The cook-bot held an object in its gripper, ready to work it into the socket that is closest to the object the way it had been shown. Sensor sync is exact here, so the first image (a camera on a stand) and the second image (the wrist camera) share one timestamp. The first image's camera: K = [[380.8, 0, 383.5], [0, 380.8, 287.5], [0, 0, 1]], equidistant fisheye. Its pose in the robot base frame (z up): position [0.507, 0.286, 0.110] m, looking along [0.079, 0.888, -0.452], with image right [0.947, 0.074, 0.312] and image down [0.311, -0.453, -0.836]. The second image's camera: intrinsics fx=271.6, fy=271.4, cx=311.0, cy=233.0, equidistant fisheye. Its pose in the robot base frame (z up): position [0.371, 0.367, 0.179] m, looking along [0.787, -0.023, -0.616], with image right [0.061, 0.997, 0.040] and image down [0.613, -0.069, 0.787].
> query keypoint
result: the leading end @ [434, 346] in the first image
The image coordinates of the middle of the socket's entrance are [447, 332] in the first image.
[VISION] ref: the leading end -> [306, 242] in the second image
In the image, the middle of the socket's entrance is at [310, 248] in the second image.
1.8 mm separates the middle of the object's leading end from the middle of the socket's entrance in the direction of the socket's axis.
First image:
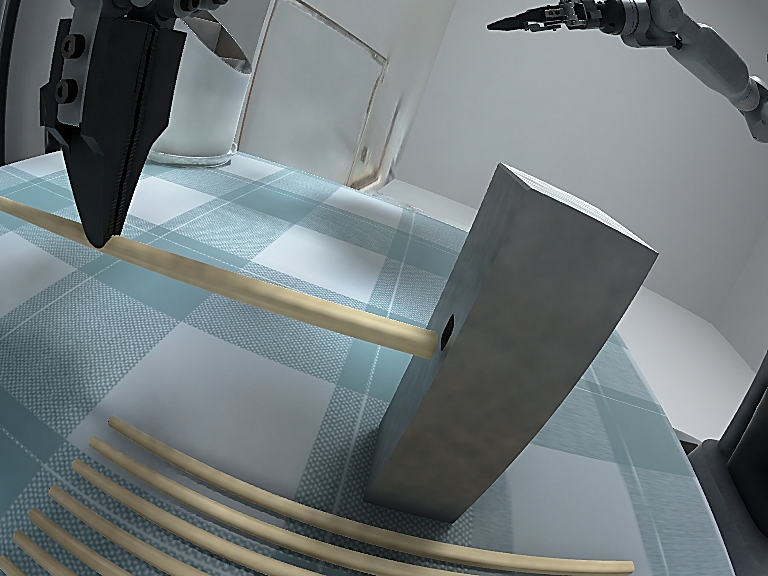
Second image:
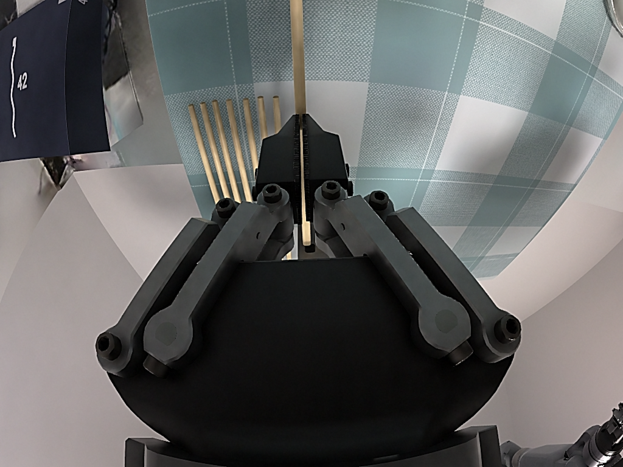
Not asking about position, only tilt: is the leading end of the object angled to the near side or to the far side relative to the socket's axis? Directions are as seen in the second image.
Near side
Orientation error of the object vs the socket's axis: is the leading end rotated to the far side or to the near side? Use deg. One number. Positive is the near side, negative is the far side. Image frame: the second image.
3
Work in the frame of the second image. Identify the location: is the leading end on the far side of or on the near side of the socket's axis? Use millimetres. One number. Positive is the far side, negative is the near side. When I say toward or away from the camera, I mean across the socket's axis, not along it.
3.3
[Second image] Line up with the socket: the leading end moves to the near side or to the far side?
Near side
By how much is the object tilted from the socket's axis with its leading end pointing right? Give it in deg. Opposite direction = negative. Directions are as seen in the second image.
1
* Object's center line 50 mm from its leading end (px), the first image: [234, 285]
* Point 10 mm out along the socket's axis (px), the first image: [407, 318]
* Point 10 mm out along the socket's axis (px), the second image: [310, 239]
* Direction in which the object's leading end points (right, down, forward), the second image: [0.02, 0.66, 0.75]
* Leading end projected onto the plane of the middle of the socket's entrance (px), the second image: [306, 244]
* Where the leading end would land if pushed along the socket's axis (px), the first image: [441, 348]
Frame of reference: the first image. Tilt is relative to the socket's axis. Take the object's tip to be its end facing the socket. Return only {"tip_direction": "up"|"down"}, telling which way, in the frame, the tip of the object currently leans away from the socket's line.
{"tip_direction": "up"}
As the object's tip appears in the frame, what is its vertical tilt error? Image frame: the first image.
Tip tilted up
